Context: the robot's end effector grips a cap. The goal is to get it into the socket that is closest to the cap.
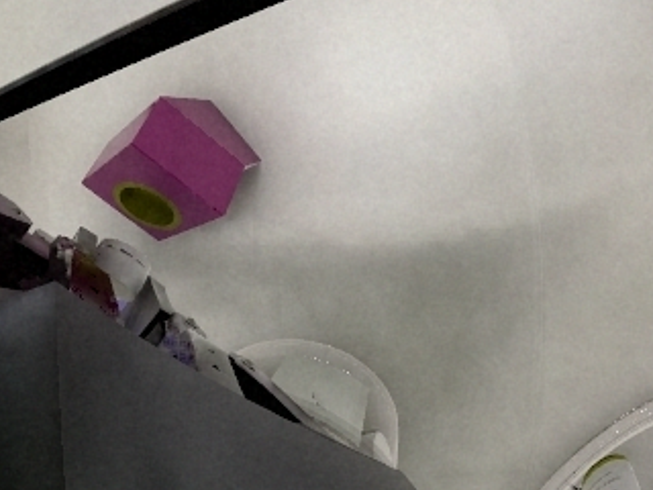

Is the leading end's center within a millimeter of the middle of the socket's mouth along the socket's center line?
No
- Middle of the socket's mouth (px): (146, 207)
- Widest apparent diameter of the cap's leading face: 57 px
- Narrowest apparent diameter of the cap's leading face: 22 px
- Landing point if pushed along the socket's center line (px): (148, 212)
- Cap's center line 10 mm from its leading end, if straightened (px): (112, 277)

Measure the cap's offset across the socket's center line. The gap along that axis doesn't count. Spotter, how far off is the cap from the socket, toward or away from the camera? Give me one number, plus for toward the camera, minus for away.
-3 mm

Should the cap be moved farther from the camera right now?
No

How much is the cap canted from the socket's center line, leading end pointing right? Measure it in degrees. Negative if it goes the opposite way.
1

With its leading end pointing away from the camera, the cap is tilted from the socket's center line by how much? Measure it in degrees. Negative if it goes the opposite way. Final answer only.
1
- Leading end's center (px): (125, 255)
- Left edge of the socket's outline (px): (119, 192)
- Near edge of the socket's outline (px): (153, 193)
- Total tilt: 2°
